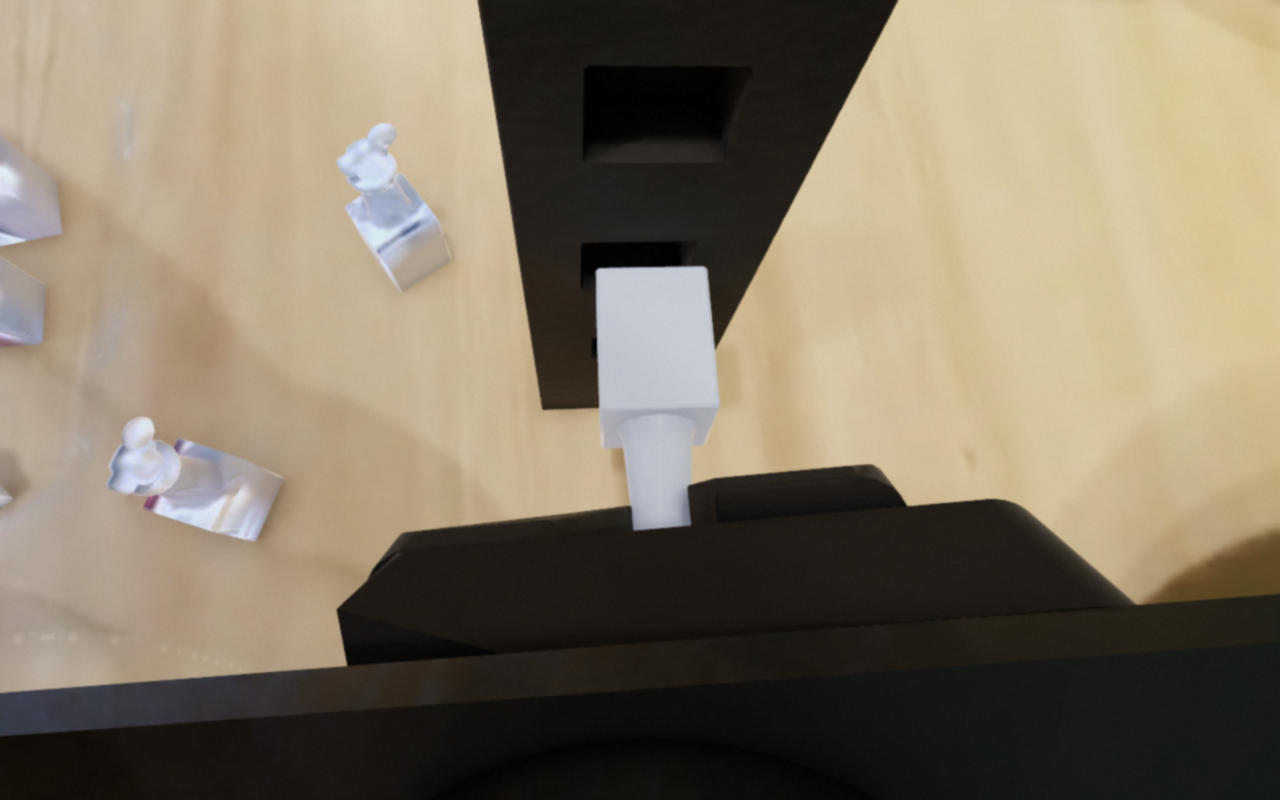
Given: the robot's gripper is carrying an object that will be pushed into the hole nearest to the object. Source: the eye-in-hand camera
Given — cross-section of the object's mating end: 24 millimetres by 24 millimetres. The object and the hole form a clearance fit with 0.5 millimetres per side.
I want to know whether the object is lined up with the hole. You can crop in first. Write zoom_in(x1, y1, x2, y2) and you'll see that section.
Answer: zoom_in(440, 110, 890, 560)
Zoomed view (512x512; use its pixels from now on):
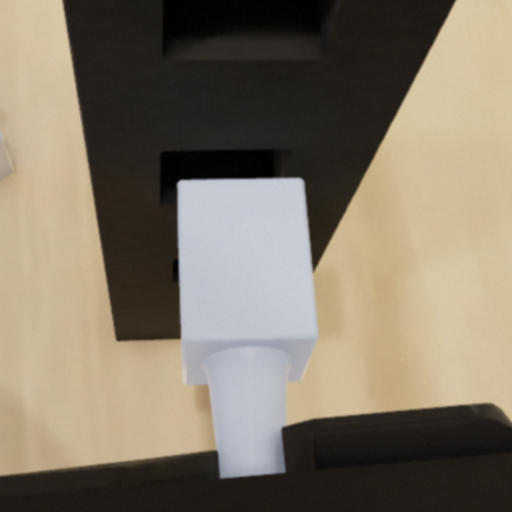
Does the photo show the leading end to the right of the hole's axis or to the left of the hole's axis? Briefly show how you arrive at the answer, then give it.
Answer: Leading end at [237, 209], hole at [222, 179]
Gap along the axis ≈ 6.1 mm
Pushed straight in, it lands at [235, 181]
Its miss has a component of 13.0 px right
Scale that way ≈ 4.96 px/mm
Offset = 13.0 / 4.96 = 2.6 mm
Answer: Right
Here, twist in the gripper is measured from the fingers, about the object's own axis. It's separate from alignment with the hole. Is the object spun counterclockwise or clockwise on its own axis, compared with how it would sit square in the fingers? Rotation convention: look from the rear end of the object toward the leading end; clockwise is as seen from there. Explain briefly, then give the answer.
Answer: Across its leading end, its midline runs from [177, 210] to [296, 208]
Square in the fingers, that would run from [178, 214] to [297, 204]
So it's rolled about 8° clockwise
Answer: Clockwise
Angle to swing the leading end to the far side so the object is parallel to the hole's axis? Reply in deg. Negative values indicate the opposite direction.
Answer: -7
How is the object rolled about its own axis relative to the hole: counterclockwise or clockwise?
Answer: Counterclockwise
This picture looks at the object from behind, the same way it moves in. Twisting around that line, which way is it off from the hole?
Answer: Counterclockwise.
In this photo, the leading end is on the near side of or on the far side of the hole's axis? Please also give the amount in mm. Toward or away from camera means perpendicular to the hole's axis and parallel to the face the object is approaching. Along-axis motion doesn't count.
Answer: Far side, 1.7 mm
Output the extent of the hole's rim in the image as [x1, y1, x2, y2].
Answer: [159, 149, 293, 205]
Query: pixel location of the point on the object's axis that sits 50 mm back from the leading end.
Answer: [252, 452]
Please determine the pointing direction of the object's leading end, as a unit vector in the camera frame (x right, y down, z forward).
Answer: [-0.05, -0.92, 0.39]
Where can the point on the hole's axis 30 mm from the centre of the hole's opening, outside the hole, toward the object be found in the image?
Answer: [231, 322]
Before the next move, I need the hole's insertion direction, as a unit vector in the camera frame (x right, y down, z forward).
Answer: [-0.06, -0.96, 0.27]
